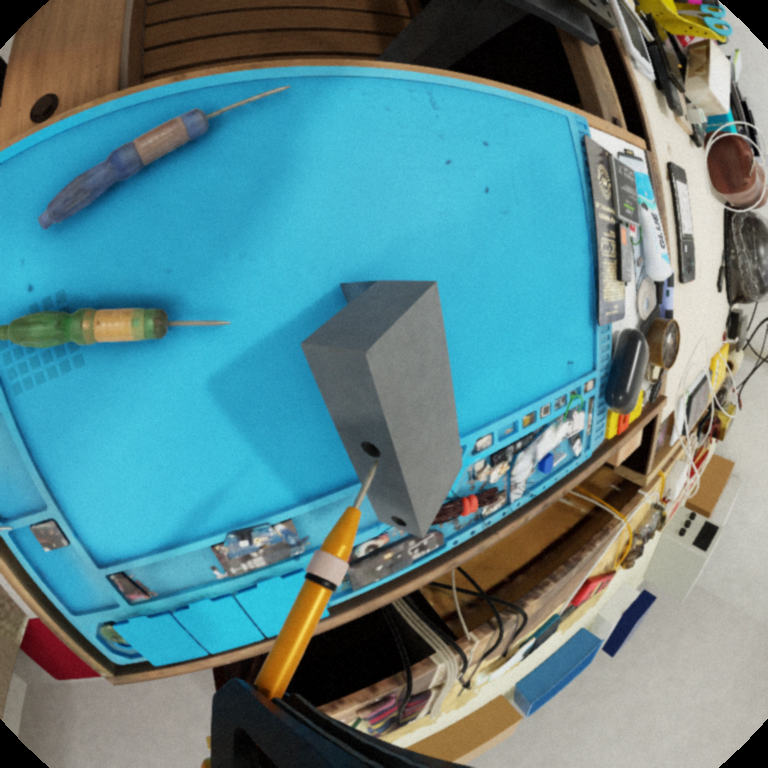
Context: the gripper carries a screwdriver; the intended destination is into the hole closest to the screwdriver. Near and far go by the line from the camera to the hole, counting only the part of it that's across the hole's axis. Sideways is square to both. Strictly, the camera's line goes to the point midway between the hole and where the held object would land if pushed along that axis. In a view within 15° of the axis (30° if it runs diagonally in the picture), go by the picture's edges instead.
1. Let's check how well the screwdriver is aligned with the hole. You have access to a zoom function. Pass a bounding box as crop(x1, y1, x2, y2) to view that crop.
crop(310, 420, 440, 550)
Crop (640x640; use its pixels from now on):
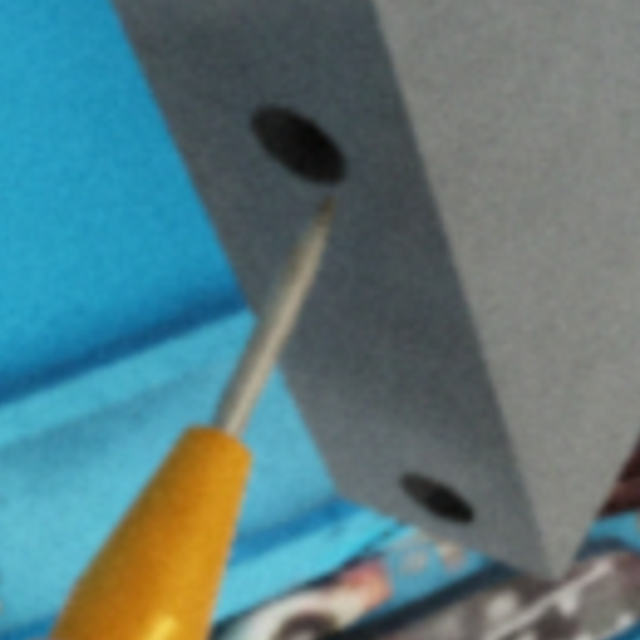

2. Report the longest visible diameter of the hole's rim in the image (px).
111 px

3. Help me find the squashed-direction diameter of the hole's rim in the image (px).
52 px

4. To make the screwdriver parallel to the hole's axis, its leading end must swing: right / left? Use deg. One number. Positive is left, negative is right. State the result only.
-10

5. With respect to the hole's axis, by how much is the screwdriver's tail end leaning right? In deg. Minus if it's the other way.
+10

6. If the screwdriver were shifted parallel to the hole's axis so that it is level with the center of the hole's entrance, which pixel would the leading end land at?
(345, 178)

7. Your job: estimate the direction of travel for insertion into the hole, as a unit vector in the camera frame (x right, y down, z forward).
[0.50, -0.61, 0.61]

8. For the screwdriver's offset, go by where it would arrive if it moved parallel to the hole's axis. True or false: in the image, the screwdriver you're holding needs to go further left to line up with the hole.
True

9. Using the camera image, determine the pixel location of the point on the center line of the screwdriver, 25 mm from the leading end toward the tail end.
(173, 541)

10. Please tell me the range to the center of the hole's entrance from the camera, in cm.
11.3 cm

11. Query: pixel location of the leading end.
(331, 198)

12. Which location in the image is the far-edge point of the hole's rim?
(284, 167)

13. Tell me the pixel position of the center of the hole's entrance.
(298, 146)

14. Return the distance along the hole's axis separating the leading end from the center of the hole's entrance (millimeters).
2 mm

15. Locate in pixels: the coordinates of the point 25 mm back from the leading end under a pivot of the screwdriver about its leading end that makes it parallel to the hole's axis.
(109, 501)
